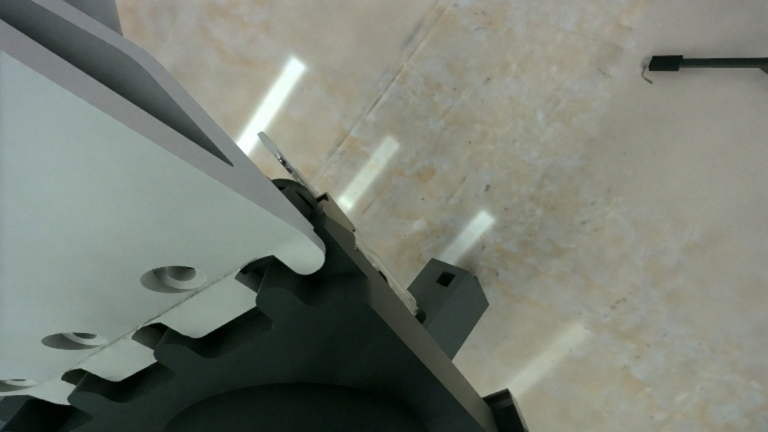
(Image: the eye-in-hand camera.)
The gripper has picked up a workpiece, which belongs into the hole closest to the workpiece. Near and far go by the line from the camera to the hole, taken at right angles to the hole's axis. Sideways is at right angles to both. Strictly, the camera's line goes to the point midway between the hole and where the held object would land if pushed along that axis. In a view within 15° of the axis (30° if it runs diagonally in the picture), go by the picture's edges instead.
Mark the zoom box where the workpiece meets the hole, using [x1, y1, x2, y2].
[370, 260, 470, 360]
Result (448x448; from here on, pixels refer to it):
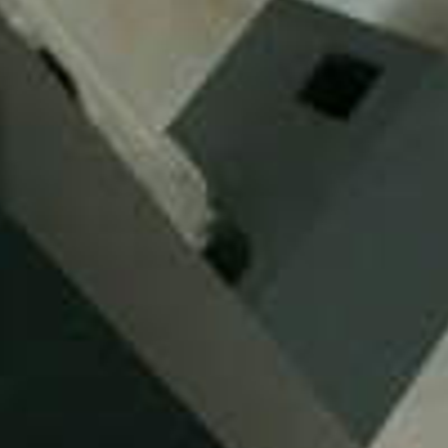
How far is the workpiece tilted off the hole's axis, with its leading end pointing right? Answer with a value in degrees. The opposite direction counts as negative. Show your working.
Leading end at (182, 230)
10 mm back along its center line: (149, 192)
If it were straight, that would be at (149, 191)
The difference has a component of 0.6 px left
At about 7.07 px/mm, that's 0.6 / 7.07 = 0.1 mm
Its back end leans asin(0.1 / 10) = 1° that way, so its leading end points right
So: +1
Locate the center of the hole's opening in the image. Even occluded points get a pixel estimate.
(203, 261)
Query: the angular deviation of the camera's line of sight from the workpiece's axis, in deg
43
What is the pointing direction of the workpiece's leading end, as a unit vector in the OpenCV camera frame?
[0.50, 0.70, 0.51]
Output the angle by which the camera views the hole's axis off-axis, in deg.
42
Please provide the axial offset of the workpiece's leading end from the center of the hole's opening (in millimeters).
9.6
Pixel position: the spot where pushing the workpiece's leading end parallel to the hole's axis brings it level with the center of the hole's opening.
(211, 265)
